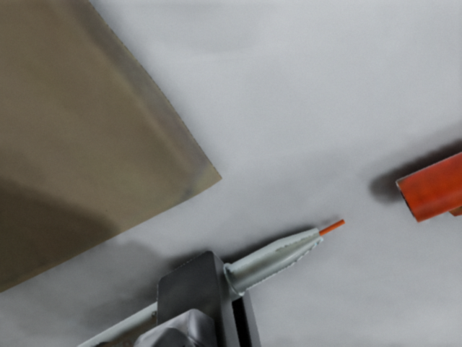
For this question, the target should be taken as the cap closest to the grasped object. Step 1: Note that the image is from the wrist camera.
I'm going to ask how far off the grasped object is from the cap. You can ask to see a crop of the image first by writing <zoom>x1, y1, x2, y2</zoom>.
<zoom>222, 100, 462, 340</zoom>
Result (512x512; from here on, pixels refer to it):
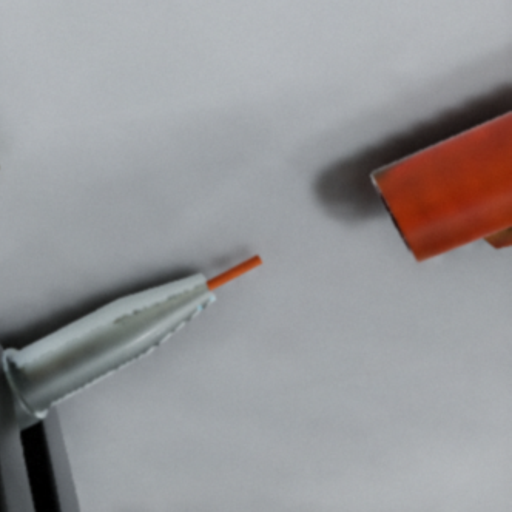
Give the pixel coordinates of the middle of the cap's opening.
[392, 217]
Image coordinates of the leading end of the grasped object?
[260, 258]
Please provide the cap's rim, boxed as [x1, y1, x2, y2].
[374, 182, 411, 253]
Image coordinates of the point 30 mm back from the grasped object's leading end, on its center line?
[73, 358]
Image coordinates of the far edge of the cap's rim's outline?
[391, 218]
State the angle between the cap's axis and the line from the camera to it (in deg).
88°
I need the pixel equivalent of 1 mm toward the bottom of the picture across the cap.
8.3
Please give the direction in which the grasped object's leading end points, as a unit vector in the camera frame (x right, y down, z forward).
[0.83, -0.51, -0.22]
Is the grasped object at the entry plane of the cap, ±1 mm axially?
no
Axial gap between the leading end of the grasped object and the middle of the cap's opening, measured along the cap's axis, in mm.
17 mm
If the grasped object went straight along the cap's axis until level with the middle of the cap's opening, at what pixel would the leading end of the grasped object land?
[385, 206]
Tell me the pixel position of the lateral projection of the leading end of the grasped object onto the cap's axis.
[262, 271]
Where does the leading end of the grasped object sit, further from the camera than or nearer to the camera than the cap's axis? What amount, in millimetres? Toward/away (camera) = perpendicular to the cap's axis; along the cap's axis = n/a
Unclear from this view: somewhere between 9 mm nearer and 11 mm further. I'd look again from closer, or from another side.
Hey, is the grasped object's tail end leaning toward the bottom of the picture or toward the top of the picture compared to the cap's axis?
down
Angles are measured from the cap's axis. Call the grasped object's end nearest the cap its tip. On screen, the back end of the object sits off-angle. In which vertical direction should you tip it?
Up
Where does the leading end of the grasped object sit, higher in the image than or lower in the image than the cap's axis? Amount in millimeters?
higher, 2 mm
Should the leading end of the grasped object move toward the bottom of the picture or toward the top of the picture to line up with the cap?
down
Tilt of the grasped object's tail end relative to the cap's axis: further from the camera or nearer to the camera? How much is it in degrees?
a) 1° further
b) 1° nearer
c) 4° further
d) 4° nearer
d
